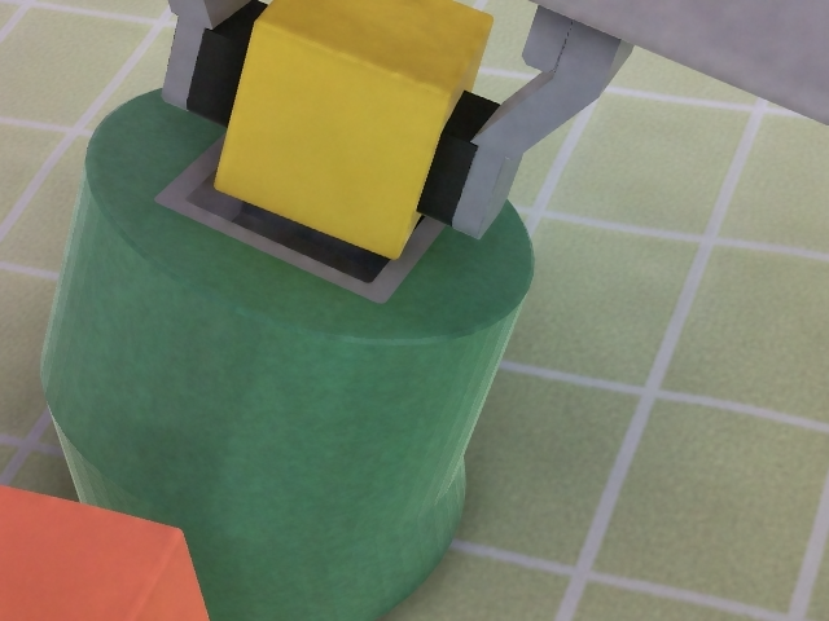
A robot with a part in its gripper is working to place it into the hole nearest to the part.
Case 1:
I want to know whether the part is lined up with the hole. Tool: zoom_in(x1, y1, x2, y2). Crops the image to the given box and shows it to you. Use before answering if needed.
zoom_in(170, 0, 630, 460)
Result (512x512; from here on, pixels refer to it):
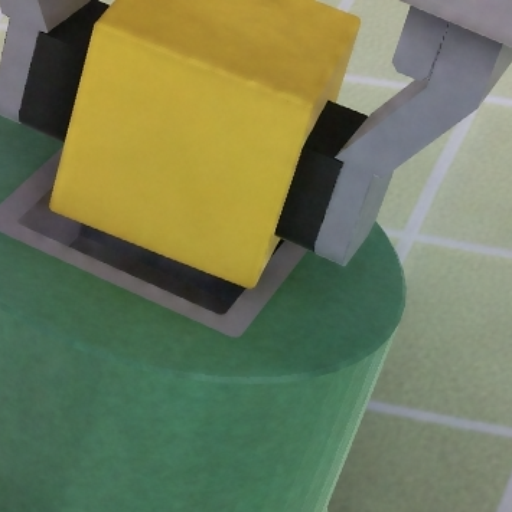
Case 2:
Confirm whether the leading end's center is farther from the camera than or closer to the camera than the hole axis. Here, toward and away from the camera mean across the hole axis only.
Farther
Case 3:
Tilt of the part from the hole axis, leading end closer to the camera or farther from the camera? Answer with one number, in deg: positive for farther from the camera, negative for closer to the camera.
0.4
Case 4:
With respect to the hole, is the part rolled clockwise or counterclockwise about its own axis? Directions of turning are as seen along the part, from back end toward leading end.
Counterclockwise
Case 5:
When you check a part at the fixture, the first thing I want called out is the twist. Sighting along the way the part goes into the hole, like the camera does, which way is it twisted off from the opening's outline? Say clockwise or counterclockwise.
counterclockwise
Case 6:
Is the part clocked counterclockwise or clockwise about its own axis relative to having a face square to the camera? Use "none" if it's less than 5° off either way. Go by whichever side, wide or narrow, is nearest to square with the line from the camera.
Clockwise
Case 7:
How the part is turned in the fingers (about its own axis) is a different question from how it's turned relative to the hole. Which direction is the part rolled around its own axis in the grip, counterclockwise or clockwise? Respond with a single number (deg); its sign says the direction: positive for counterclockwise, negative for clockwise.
5.9
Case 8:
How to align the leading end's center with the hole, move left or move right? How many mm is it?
Left, 1.9 mm
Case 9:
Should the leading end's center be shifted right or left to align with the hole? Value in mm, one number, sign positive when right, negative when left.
-1.9
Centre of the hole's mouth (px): (163, 221)
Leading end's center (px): (181, 202)
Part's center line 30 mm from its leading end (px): (232, 38)
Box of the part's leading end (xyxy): [45, 119, 306, 293]
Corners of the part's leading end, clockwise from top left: (116, 119), (306, 193), (253, 293), (45, 211)
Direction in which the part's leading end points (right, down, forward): [-0.28, 0.79, 0.55]
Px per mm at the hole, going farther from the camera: 3.3
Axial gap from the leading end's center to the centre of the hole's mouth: 0.7 mm
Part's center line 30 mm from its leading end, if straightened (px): (232, 38)
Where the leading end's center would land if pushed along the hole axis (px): (180, 205)
